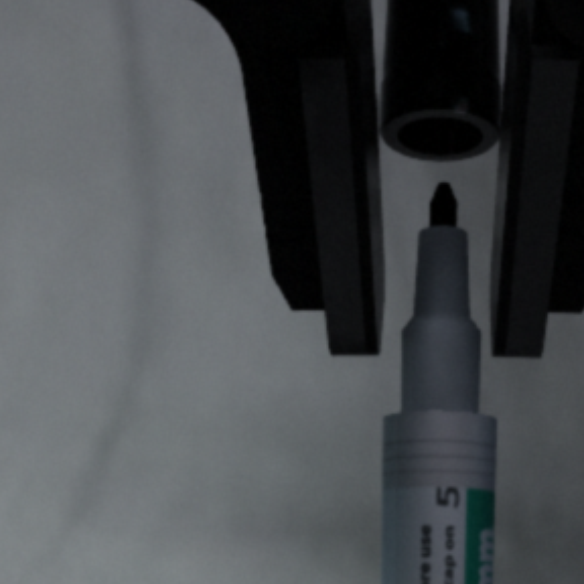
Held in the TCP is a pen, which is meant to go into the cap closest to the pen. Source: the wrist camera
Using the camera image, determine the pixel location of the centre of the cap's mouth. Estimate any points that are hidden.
(440, 136)

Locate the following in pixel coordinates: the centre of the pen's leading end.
(444, 183)

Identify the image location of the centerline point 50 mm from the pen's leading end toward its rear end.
(437, 550)

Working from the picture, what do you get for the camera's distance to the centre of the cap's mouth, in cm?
15.5 cm

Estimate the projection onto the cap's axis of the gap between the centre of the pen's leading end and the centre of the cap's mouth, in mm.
5.3 mm

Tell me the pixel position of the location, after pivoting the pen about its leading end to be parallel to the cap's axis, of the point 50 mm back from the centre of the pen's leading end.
(436, 550)
